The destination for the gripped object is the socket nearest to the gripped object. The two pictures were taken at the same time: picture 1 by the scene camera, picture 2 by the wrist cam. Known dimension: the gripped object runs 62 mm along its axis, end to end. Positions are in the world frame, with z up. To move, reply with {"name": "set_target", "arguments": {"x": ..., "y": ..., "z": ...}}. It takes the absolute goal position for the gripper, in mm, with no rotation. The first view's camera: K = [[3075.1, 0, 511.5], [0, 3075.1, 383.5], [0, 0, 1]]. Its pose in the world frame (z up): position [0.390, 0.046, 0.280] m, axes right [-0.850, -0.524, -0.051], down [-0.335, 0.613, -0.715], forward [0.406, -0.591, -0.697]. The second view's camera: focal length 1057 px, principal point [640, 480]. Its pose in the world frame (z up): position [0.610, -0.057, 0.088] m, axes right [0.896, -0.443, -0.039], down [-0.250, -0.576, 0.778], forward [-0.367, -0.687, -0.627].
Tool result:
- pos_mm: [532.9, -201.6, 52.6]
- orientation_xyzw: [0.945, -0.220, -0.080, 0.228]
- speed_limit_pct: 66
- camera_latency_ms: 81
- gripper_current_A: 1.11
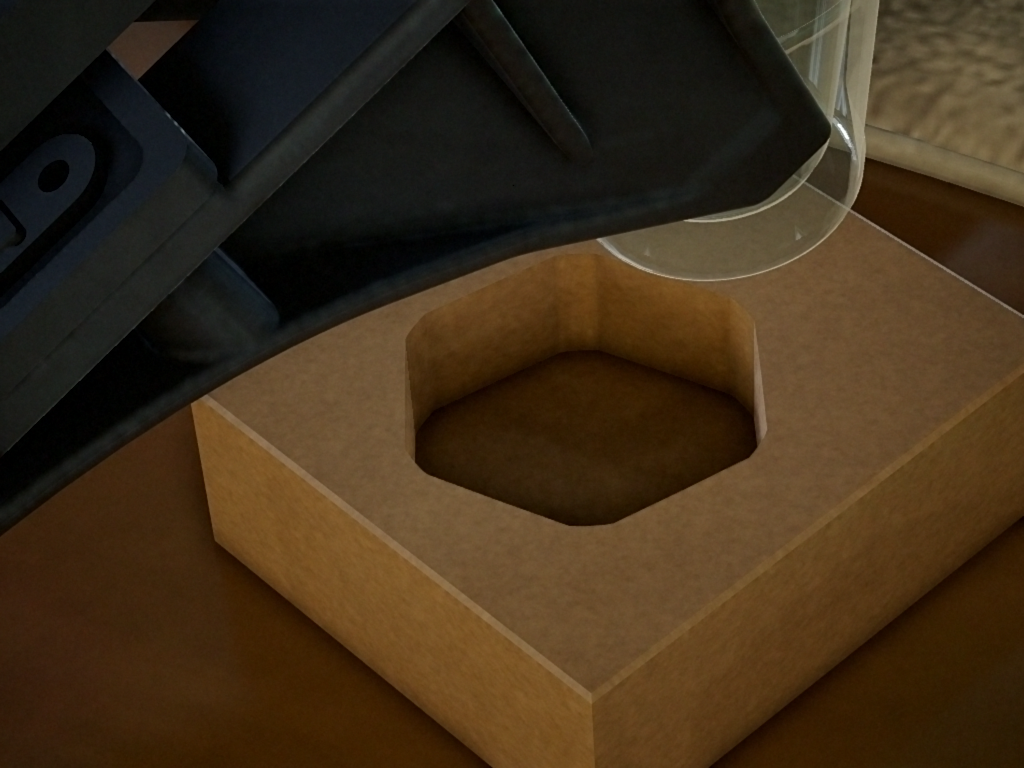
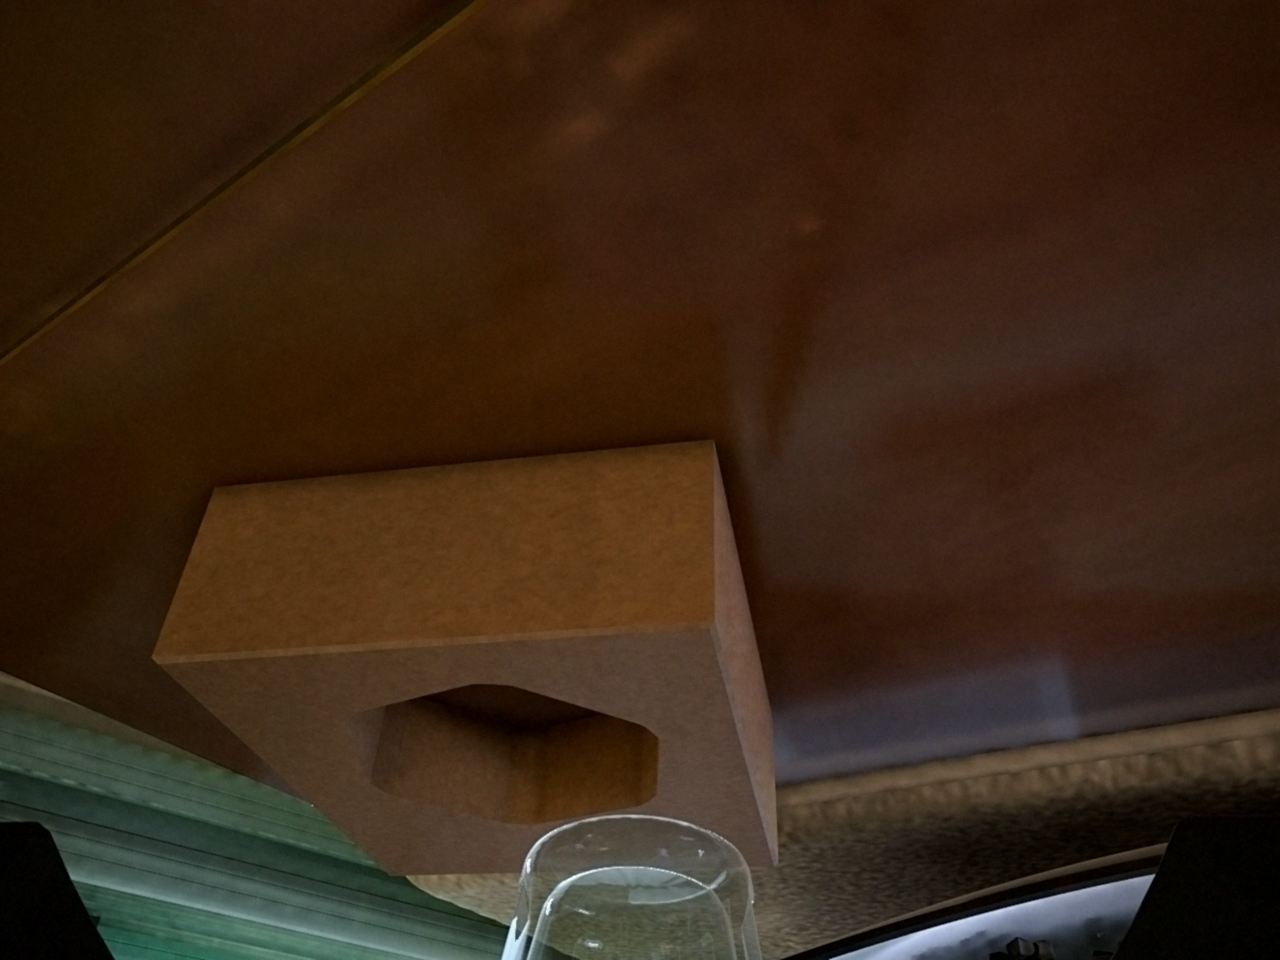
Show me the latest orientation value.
[0.945, -0.220, -0.080, 0.228]
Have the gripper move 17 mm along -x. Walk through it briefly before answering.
Now at [532.9, -201.6, 52.6]
Move by [-17.0, 0.0, 0.0]
x: 532.9 - 17.0 = 515.9
y: -201.6 + 0.0 = -201.6
z: 52.6 + 0.0 = 52.6
Answer: {"name": "set_target", "arguments": {"x": 515.9, "y": -201.6, "z": 52.6}}
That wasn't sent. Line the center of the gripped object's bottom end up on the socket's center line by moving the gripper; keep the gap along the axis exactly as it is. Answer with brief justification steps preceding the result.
Now at [532.9, -201.6, 52.6]
Move by [-2.0, 36.8, 0.0]
x: 532.9 - 2.0 = 530.9
y: -201.6 + 36.8 = -164.8
z: 52.6 + 0.0 = 52.6
Answer: {"name": "set_target", "arguments": {"x": 530.9, "y": -164.8, "z": 52.6}}
